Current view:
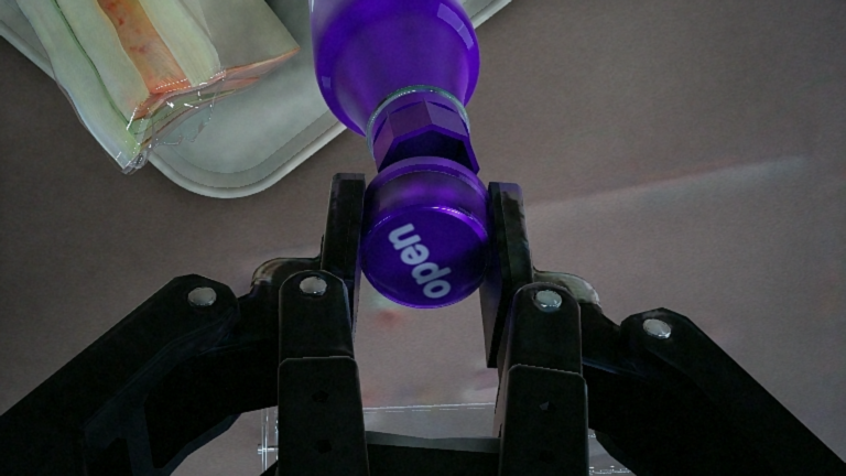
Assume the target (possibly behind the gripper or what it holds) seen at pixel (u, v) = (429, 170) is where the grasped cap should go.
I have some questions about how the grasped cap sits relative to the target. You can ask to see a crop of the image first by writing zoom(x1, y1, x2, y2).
zoom(310, 80, 540, 310)
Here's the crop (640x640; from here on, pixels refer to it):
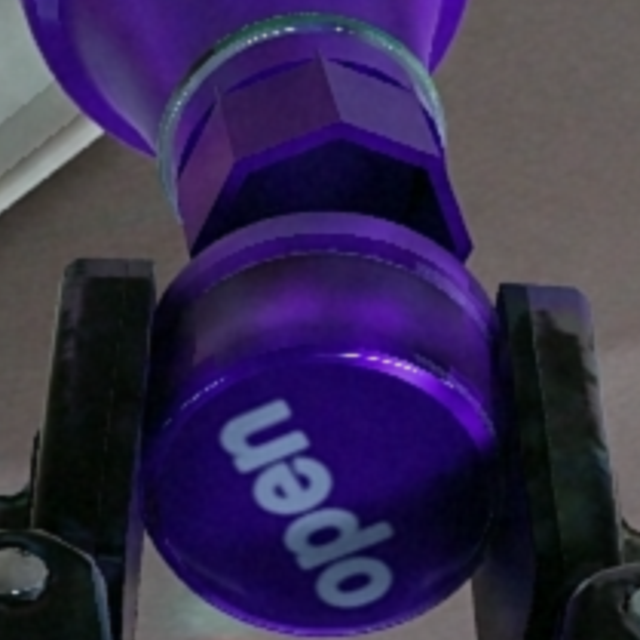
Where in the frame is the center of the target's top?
[333, 251]
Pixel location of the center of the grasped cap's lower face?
[325, 371]
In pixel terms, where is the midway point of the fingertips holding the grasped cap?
[321, 380]
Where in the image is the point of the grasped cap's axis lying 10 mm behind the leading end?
[324, 443]
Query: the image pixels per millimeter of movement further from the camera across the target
10.2
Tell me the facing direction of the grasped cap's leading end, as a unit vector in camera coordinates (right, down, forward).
[0.01, -0.58, 0.82]
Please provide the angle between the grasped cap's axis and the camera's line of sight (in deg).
33.5
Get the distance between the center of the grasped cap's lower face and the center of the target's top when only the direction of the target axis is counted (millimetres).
13.2
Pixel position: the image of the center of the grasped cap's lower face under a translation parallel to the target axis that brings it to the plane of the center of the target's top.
[302, 286]
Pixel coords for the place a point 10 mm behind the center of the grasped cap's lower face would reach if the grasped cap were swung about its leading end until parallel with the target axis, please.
[344, 442]
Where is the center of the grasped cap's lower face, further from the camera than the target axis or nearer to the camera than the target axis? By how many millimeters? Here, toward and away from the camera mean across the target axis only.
2.5 mm further
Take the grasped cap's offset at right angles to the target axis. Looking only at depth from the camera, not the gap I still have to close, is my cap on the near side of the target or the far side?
It's on the far side.
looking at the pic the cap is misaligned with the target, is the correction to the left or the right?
to the right
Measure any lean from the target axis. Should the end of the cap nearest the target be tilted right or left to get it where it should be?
left
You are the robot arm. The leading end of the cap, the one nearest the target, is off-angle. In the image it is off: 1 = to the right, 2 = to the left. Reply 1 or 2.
1
